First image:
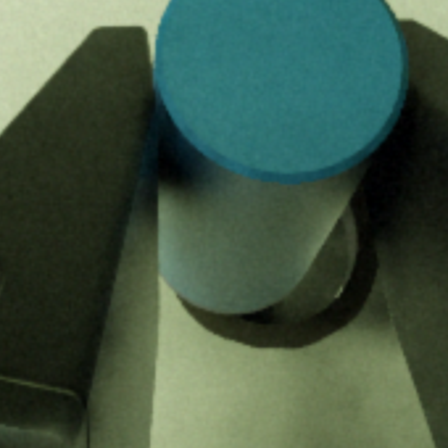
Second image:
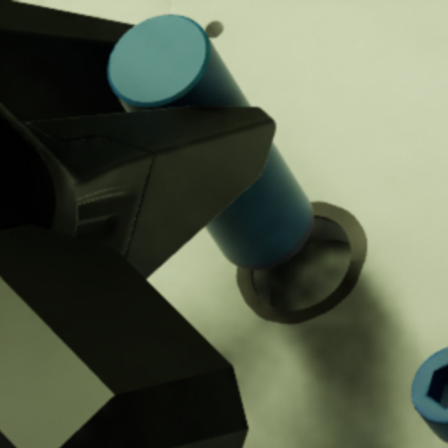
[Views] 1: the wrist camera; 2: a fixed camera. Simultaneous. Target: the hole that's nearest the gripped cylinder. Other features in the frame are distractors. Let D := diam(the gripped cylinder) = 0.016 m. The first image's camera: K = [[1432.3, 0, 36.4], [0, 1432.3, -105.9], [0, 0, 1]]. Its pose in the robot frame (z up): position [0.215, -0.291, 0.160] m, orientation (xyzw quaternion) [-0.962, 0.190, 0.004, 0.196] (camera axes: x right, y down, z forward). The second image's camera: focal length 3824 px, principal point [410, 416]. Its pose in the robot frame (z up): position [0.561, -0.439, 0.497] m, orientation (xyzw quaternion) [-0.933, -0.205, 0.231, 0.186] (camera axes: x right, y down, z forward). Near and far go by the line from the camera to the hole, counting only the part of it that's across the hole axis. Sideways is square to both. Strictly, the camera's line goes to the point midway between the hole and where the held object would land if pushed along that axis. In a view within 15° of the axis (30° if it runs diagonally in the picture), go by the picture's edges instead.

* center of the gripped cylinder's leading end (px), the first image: [229, 227]
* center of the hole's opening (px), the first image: [269, 235]
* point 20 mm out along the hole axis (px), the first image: [285, 198]
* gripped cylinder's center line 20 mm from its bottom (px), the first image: [245, 173]
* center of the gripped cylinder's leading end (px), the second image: [266, 227]
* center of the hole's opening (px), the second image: [300, 262]
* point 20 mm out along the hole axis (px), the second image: [251, 201]
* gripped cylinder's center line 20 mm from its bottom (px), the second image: [223, 161]
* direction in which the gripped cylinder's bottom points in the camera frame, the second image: [0.29, 0.46, 0.84]
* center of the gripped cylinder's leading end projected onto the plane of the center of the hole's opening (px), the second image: [283, 249]
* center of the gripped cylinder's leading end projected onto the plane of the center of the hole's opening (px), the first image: [226, 239]

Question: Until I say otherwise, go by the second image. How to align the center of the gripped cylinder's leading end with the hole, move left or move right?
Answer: right

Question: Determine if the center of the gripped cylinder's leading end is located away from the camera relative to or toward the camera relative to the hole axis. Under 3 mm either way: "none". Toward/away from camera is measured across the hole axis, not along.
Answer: away

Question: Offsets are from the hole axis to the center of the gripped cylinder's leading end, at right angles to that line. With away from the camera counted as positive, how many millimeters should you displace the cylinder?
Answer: -4.2 mm

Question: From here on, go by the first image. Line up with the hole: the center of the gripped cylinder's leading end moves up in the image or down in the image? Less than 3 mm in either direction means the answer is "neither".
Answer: neither

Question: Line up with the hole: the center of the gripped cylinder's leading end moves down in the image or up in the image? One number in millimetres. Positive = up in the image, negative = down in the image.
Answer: 0.4
